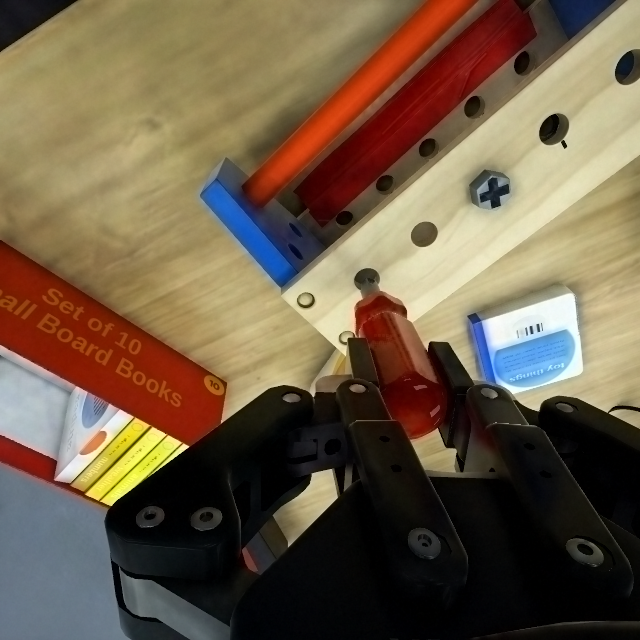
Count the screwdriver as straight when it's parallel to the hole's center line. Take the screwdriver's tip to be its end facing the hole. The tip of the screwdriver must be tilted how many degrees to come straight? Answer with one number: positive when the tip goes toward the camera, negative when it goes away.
+9°

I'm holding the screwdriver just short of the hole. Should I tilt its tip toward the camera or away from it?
Toward the camera.
